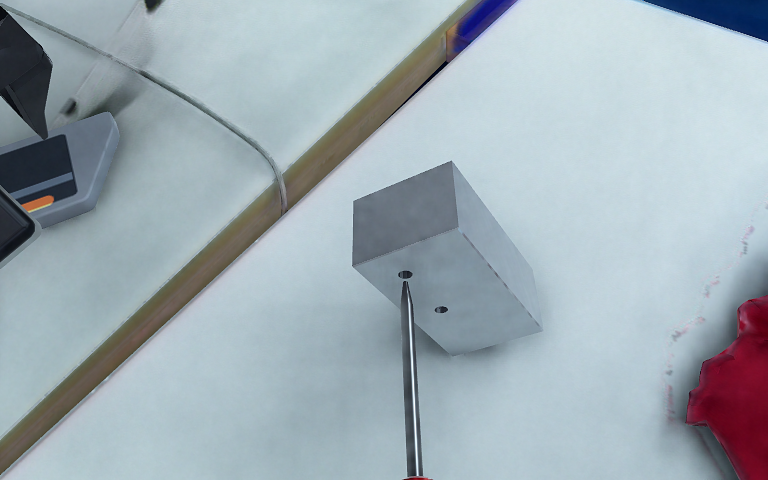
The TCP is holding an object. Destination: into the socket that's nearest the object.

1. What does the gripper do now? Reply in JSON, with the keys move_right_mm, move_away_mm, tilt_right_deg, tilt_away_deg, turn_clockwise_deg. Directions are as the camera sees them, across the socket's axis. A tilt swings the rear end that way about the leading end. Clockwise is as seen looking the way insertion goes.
{"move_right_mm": 0.1, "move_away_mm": -0.6, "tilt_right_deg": 0, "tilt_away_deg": 5, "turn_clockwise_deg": 0}

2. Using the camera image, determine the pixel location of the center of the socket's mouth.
(405, 274)

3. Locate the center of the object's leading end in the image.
(405, 282)

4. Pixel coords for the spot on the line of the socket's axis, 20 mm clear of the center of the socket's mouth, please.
(407, 321)

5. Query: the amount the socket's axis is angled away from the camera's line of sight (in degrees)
55 degrees

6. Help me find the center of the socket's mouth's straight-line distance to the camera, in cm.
24.7 cm

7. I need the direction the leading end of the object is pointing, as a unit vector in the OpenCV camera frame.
[-0.02, -0.74, 0.68]

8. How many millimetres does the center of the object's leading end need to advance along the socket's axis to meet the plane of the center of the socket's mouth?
3.1 mm

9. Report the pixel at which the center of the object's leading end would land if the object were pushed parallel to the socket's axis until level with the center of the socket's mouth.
(405, 275)

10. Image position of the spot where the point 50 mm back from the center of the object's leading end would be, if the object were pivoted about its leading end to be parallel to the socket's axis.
(410, 412)

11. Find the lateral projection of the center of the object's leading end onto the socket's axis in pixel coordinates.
(405, 281)

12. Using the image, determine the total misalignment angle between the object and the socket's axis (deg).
5 degrees
